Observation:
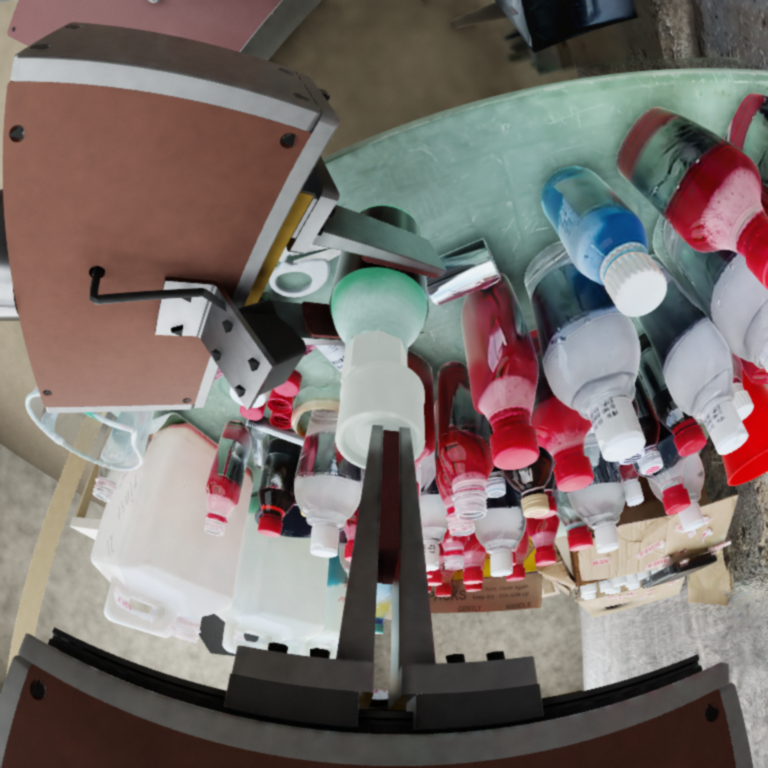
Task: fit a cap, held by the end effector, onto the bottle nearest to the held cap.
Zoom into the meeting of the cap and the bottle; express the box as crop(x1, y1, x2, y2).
crop(320, 340, 460, 480)
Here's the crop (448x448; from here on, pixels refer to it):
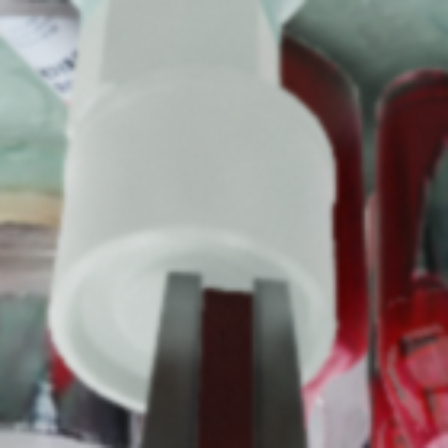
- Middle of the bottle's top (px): [172, 142]
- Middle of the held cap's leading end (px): [200, 168]
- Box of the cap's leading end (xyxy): [67, 58, 333, 263]
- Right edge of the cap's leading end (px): [333, 175]
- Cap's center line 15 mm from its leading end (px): [195, 257]
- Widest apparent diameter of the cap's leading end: 266 px
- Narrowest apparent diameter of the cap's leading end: 204 px
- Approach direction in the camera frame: [0.03, -0.77, 0.64]
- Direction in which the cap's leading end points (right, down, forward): [0.03, -0.62, 0.78]
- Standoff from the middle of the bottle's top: 5.3 mm
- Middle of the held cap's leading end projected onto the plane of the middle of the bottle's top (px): [201, 133]
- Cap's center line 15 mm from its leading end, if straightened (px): [195, 275]

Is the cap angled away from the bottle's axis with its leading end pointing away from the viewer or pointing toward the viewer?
Away

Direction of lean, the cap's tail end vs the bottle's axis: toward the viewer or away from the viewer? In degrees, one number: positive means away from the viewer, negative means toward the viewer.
-12

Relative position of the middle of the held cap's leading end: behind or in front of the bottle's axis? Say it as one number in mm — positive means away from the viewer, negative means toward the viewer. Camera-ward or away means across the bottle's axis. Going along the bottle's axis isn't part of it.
-1.9

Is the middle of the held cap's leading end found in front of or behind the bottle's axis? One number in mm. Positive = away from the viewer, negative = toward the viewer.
-1.9
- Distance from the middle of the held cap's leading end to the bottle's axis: 3.9 mm
